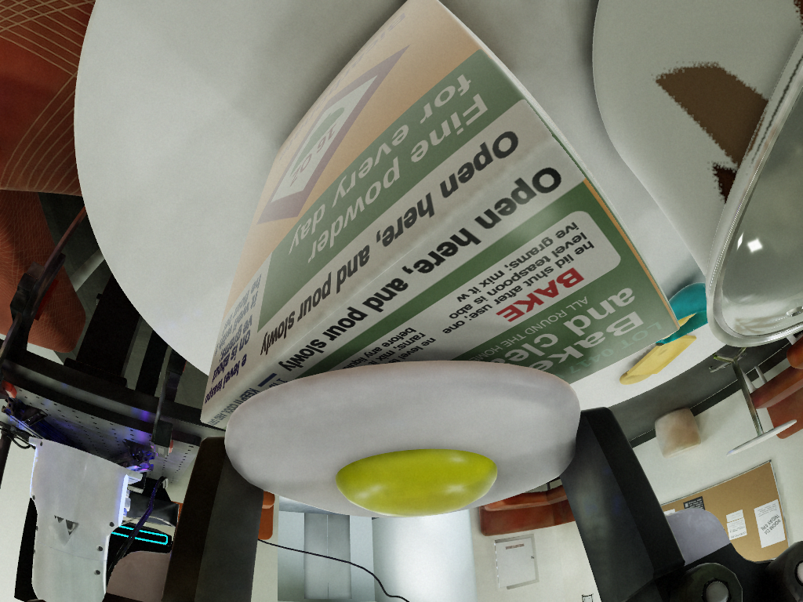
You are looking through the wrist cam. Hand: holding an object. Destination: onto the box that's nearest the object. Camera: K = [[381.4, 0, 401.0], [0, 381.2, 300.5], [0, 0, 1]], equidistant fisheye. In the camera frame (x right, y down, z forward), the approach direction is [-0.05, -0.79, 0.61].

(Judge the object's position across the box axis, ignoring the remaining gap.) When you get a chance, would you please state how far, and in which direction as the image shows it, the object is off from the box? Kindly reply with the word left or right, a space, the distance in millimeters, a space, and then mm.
right 0.9 mm
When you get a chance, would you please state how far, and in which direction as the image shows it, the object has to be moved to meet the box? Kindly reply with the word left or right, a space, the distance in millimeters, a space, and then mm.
left 0.9 mm
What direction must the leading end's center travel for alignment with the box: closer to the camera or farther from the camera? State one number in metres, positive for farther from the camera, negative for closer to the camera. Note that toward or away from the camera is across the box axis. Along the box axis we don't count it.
-0.0134
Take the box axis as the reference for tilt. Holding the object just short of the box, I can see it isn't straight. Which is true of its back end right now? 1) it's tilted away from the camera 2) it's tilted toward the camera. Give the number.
2
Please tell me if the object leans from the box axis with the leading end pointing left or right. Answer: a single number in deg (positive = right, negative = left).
-1
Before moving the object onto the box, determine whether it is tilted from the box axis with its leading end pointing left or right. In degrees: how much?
Left, 1°
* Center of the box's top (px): (405, 397)
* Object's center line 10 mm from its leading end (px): (418, 504)
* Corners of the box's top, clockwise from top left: (195, 424), (559, 127), (681, 331), (363, 464)
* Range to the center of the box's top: 6.9 cm
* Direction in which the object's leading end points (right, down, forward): [-0.05, -0.68, 0.73]
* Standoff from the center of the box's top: 0.0079 m
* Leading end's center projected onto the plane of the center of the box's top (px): (411, 422)
